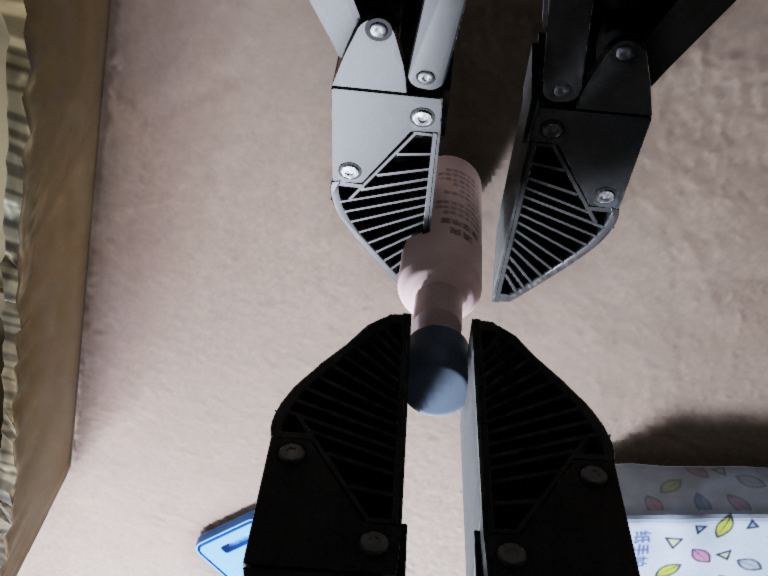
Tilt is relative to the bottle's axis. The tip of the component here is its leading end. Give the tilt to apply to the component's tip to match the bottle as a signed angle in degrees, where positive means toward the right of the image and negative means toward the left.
+2°
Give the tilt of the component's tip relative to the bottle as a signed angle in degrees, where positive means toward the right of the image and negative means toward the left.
-2°
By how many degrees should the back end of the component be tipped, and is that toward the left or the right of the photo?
2°, toward the left.
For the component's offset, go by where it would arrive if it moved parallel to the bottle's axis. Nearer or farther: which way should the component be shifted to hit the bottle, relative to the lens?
Nearer
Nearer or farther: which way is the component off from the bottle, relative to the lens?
Farther
